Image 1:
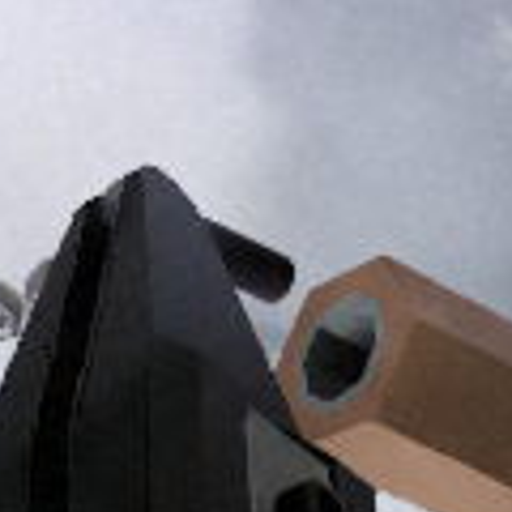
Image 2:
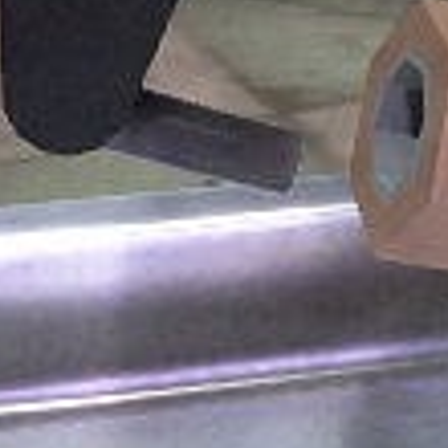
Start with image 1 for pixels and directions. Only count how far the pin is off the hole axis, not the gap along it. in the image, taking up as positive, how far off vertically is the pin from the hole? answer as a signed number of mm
+3 mm
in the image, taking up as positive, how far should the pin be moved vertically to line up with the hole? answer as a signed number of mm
-3 mm
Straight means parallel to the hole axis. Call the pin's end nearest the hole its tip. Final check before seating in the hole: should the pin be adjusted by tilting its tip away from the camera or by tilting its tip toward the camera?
It should be adjusted by tilting its tip 4° toward the camera.
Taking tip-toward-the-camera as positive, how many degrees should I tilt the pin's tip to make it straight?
4 degrees
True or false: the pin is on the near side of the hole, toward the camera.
False
